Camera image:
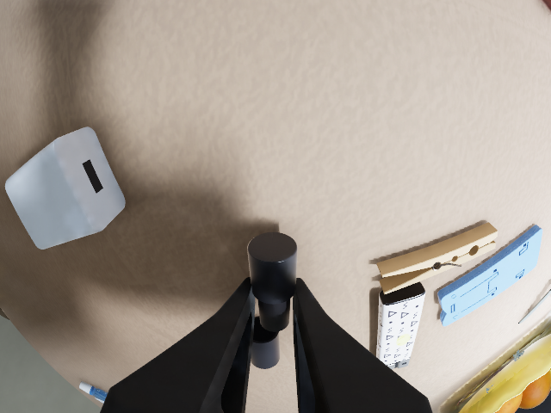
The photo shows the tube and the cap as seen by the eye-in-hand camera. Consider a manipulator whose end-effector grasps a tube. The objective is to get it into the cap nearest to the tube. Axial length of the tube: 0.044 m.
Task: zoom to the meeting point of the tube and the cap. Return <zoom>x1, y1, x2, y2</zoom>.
<zoom>200, 230, 360, 390</zoom>
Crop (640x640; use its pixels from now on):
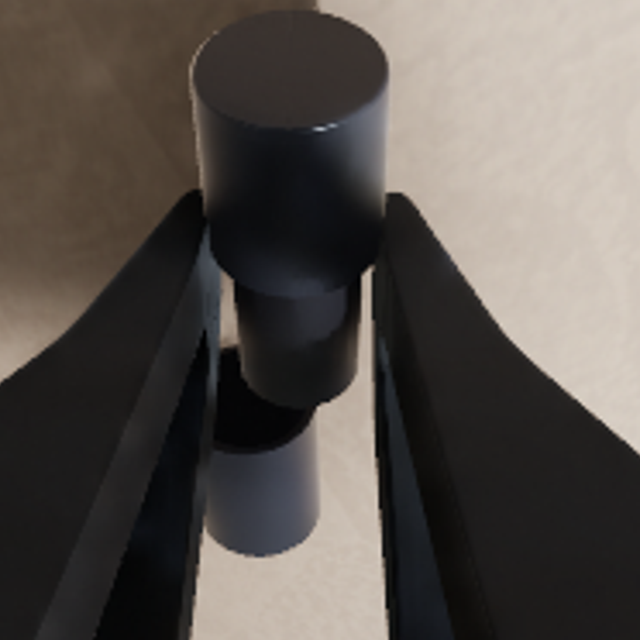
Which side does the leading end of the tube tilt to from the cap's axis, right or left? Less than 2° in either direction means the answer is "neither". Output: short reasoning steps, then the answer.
Leading end at (299, 360)
30 mm back along its center line: (293, 175)
If it were straight, that would be at (290, 170)
The difference has a component of 2.6 px right
At about 10.5 px/mm, that's 2.6 / 10.5 = 0.2 mm
Its back end leans asin(0.2 / 30) = 0° that way
Final answer: neither
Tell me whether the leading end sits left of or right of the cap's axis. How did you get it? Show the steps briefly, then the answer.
Leading end at (299, 360), cap at (247, 396)
Gap along the axis ≈ 11.9 mm
Pushed straight in, it lands at (302, 417)
Its miss has a component of 53.5 px right
Scale that way ≈ 8.12 px/mm
Offset = 53.5 / 8.12 = 6.6 mm
Final answer: right
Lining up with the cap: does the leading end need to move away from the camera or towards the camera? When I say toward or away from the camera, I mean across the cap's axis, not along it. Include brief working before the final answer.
Leading end at (299, 360), cap at (247, 396)
Gap along the axis ≈ 11.9 mm
Pushed straight in, it lands at (302, 417)
Its miss has a component of 25.0 px towards the camera
Scale that way ≈ 6.4 px/mm
Offset = 25.0 / 6.4 = 3.9 mm
Final answer: away
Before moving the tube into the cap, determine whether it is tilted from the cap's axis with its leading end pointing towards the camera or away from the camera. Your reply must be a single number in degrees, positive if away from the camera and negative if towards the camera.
1
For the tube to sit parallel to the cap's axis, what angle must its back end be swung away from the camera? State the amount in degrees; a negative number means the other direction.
1
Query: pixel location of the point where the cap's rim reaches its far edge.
(244, 349)
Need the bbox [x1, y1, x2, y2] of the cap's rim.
[184, 348, 309, 446]
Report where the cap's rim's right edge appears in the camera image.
(309, 391)
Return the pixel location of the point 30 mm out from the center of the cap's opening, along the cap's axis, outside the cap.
(229, 232)
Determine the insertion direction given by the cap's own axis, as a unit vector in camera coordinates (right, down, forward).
[0.03, 0.89, 0.46]
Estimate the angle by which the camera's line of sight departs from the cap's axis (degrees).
36
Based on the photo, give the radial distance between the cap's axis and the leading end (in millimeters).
7.7
